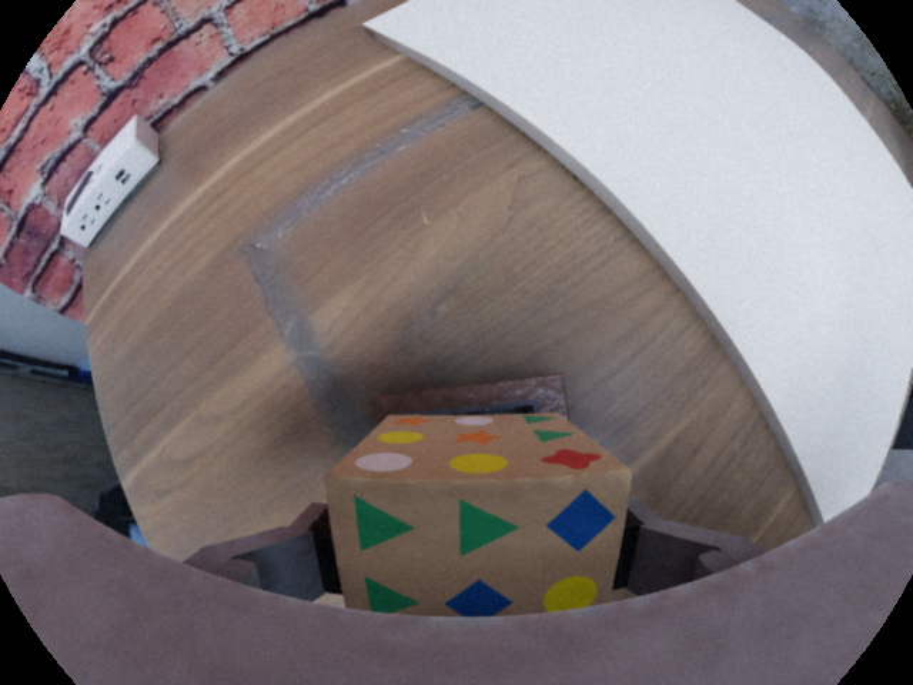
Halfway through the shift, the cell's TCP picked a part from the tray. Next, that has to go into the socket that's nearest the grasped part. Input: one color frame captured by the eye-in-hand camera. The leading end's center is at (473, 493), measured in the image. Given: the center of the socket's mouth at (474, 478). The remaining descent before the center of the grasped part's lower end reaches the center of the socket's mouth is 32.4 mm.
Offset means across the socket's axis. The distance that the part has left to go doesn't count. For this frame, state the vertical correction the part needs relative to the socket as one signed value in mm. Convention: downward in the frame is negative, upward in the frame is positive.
-1 mm

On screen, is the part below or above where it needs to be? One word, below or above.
above

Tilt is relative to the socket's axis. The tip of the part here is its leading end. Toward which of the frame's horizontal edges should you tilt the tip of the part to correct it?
Toward the bottom edge

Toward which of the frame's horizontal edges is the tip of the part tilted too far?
Toward the top edge

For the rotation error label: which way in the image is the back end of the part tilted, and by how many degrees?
Right, 2°

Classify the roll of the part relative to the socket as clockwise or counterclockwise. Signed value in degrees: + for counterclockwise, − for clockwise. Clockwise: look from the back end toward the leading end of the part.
-6

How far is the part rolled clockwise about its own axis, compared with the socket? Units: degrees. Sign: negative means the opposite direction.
6
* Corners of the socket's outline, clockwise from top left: (401, 419), (533, 404), (546, 531), (416, 544)
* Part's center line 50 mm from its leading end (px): (478, 590)
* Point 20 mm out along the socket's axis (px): (473, 488)
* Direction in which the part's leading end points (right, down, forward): [0.03, 0.00, 1.00]
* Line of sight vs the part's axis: 25 degrees
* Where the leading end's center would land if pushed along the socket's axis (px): (475, 476)
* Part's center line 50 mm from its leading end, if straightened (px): (467, 549)
